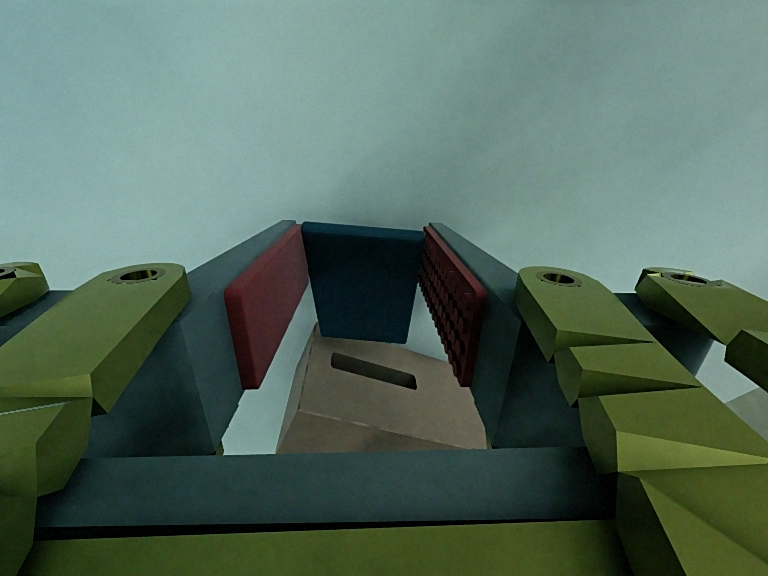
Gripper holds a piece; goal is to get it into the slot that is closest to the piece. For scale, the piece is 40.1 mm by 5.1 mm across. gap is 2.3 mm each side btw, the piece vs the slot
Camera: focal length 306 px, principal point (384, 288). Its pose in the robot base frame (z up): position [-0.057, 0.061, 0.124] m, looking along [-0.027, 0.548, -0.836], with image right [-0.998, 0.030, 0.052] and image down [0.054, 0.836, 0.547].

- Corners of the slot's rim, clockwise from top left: (331, 351), (415, 375), (417, 390), (329, 367)

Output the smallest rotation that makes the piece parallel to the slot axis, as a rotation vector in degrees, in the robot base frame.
[14, -7, -22]
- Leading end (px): (363, 337)

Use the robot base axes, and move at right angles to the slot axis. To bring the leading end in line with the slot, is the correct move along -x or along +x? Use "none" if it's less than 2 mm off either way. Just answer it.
-x

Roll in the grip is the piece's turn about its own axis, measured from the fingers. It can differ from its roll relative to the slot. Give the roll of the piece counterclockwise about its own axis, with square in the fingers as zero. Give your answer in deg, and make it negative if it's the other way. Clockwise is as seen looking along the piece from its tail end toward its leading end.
-6

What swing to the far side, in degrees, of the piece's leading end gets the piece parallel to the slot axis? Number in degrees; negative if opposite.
-23

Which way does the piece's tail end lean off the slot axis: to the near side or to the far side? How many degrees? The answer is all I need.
23° to the near side
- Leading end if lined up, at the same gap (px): (386, 353)

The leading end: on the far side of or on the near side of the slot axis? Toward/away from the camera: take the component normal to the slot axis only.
Far side
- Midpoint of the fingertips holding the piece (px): (363, 255)
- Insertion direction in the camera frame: [-0.42, 0.77, 0.48]
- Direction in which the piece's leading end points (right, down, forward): [-0.04, 0.67, 0.74]
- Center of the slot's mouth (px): (375, 371)
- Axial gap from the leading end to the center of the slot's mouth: 0.013 m

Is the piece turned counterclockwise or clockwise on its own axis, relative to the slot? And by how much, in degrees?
4° clockwise

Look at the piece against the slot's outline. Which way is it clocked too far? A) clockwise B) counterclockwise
A

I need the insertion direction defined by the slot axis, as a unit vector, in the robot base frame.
[0.45, 0.89, 0.00]

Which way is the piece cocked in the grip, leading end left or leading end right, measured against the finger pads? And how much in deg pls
0°
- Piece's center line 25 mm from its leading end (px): (363, 303)
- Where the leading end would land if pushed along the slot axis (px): (353, 355)
